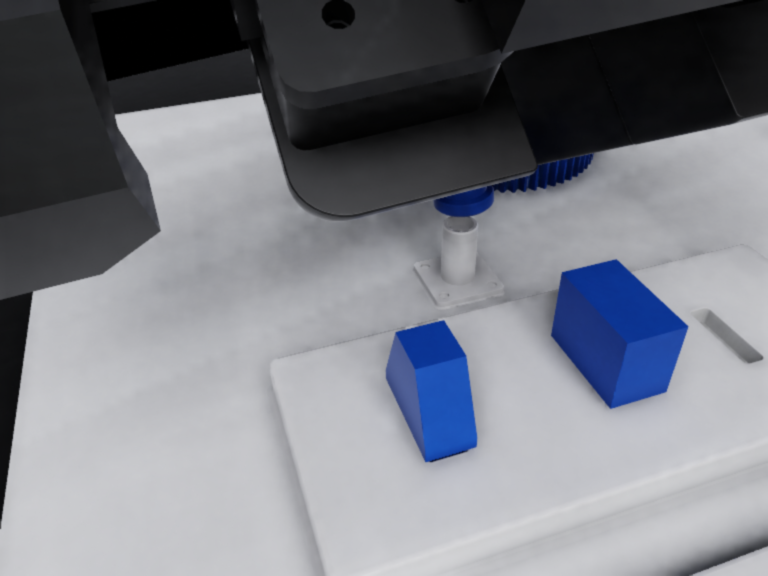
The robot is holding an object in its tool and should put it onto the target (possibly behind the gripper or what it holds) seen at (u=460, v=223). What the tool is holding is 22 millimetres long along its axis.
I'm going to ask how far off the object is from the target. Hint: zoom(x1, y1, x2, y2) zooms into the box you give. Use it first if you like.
zoom(400, 150, 510, 260)
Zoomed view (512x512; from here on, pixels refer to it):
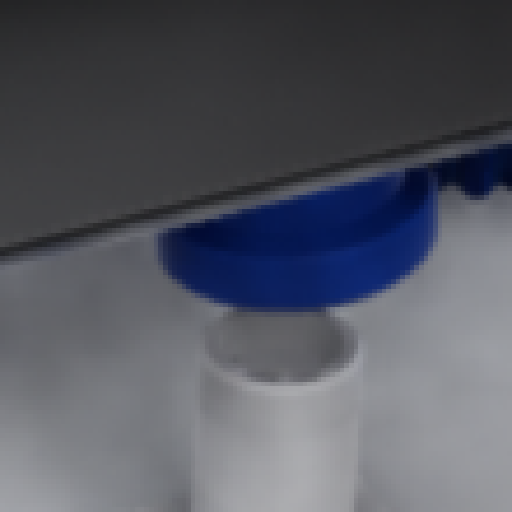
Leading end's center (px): (295, 242)
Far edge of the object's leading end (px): (299, 172)
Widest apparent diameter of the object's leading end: 283 px
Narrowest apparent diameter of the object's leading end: 143 px
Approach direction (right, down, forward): [0.03, 0.79, 0.62]
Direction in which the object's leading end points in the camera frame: [0.12, 0.79, 0.60]
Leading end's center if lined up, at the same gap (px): (283, 293)
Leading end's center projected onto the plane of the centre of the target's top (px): (293, 290)

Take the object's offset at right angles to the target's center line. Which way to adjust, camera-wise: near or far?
Near.

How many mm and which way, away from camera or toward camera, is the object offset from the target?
4.9 mm away from the camera.

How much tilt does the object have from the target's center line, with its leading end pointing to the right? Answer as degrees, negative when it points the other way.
5

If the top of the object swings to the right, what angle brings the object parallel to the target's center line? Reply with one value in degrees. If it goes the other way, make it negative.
5
